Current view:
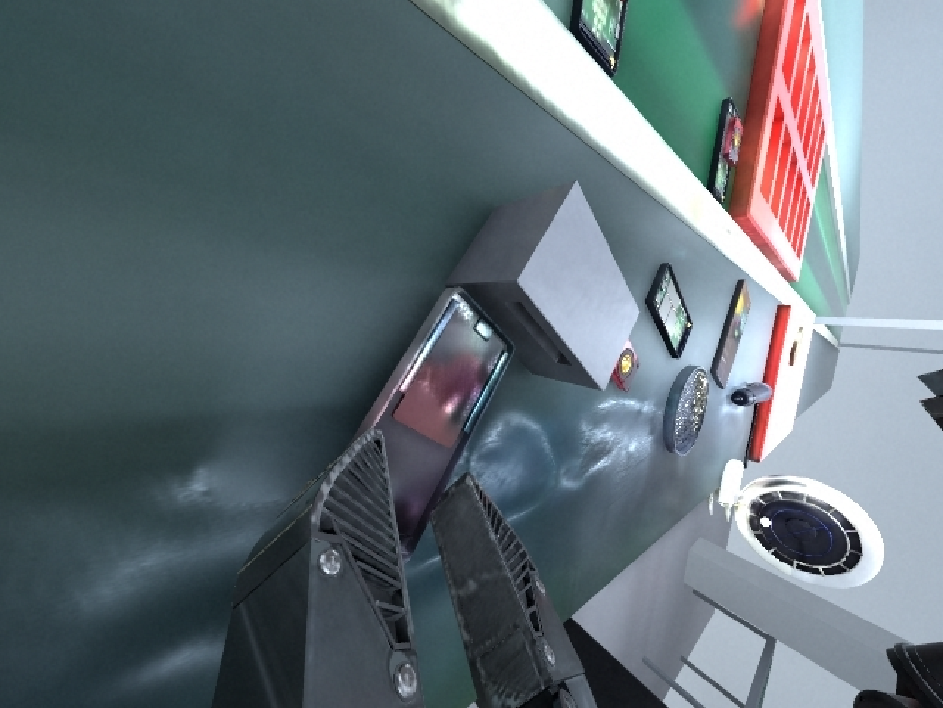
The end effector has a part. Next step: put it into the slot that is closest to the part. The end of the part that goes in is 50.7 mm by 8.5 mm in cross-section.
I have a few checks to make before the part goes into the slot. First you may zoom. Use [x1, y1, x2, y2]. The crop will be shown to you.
[330, 120, 720, 510]
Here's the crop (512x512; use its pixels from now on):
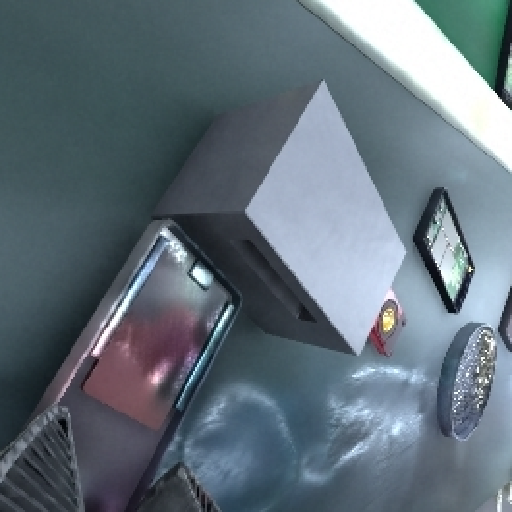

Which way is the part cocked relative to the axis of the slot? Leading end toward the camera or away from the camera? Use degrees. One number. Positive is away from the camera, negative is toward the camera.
1

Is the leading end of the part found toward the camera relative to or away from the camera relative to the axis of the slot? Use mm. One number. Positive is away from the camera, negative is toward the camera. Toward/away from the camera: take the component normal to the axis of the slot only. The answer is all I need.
-2.4

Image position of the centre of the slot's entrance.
[275, 284]

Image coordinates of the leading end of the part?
[203, 259]

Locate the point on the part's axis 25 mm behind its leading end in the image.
[171, 317]

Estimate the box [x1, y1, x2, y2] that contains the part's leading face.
[158, 216, 243, 295]

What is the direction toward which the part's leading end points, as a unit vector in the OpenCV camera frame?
[0.47, -0.84, 0.27]

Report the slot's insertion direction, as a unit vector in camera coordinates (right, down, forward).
[0.50, -0.83, 0.25]

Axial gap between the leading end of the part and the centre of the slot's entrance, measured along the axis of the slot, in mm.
6.4 mm

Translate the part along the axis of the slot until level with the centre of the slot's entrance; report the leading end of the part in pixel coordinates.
[211, 245]

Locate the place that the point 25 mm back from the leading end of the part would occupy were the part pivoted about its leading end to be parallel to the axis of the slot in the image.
[169, 316]

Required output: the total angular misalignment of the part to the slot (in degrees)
2°
